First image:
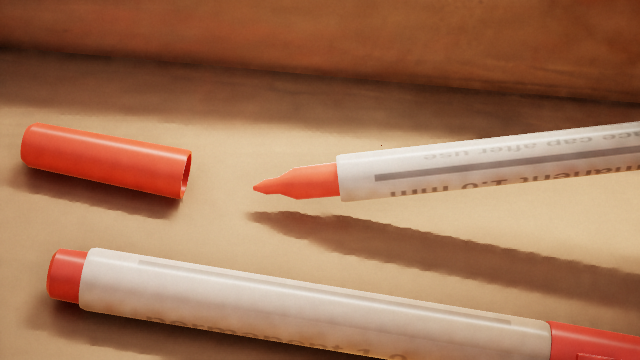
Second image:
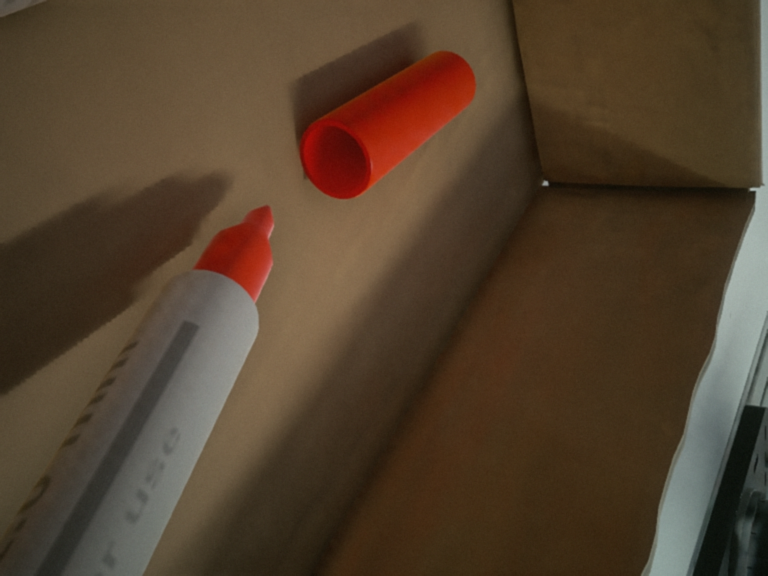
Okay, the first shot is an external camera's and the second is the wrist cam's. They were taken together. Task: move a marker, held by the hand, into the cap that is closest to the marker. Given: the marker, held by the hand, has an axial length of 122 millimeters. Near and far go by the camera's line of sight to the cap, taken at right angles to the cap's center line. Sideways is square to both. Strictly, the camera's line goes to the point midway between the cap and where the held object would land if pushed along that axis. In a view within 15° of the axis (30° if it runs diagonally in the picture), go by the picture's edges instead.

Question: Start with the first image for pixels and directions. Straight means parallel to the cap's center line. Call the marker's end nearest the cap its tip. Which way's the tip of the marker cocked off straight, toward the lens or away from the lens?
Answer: Away
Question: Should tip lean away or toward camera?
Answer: toward
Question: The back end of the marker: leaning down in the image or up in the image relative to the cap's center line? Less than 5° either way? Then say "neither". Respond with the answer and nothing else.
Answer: Up
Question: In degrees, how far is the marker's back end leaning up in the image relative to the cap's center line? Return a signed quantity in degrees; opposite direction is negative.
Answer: +17
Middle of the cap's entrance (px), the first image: (186, 174)
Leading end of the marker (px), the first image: (253, 188)
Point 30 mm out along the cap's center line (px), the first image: (312, 199)
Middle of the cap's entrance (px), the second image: (334, 160)
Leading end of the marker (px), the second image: (267, 208)
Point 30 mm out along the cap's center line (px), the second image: (197, 256)
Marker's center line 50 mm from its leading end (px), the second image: (83, 537)
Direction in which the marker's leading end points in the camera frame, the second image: [0.20, -0.60, 0.77]
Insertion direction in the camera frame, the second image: [0.47, -0.46, 0.75]
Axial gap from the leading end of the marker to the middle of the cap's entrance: 16.0 mm
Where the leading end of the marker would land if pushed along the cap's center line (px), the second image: (333, 162)
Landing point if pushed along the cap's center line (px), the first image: (186, 175)
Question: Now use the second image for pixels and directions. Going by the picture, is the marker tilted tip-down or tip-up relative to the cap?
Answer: tip-up
